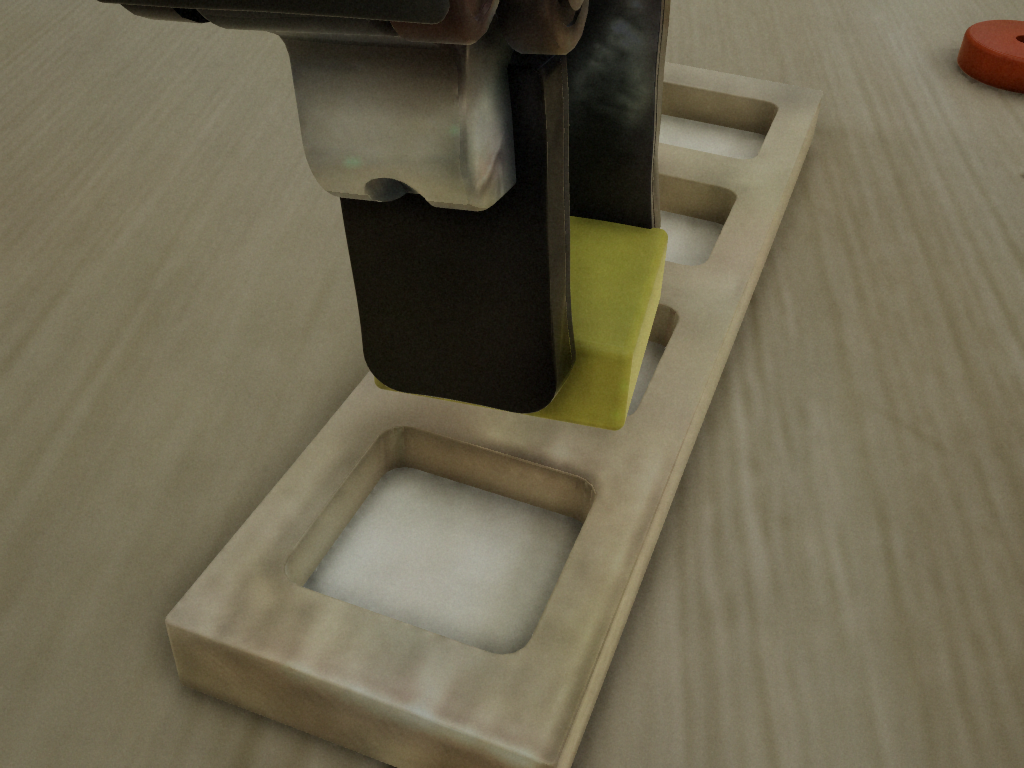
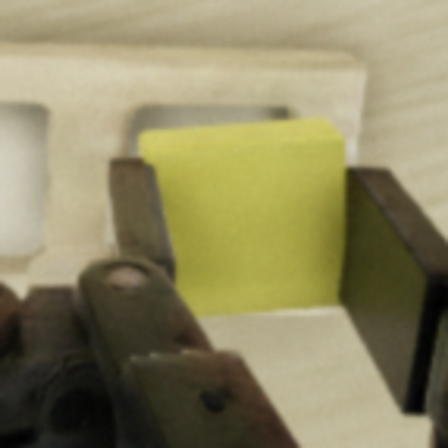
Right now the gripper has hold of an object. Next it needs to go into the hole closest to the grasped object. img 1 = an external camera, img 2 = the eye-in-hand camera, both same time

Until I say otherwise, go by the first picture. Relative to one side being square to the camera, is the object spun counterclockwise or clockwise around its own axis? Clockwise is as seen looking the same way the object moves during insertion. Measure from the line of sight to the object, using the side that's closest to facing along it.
Clockwise
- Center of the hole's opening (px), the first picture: (447, 526)

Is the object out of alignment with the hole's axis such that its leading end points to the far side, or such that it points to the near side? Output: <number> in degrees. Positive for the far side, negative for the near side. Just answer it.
-5

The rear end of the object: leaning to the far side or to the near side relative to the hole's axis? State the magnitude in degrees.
Far side, 5 degrees
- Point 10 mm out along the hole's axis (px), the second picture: (224, 208)
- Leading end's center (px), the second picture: (235, 205)
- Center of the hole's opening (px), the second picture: (211, 191)
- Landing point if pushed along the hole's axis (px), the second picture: (192, 149)
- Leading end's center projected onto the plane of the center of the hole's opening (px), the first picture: (516, 522)
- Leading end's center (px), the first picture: (526, 342)
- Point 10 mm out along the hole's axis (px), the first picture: (447, 476)

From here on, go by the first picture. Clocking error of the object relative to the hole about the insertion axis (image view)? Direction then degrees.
CCW 7 deg
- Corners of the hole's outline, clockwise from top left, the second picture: (131, 103), (305, 106), (288, 275), (120, 274)
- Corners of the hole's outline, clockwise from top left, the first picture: (390, 419), (604, 483), (519, 662), (272, 575)
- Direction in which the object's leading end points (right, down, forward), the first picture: [-0.04, 0.83, 0.56]
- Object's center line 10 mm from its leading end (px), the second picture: (247, 229)
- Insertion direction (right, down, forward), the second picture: [-0.10, -0.23, 0.97]

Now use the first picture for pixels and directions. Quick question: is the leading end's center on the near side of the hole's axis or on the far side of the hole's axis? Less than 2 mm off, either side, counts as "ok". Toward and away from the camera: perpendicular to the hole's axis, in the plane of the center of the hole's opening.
ok

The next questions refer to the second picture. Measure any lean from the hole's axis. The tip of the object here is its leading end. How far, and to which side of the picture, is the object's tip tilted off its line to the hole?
4° to the right

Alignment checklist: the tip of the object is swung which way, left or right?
right
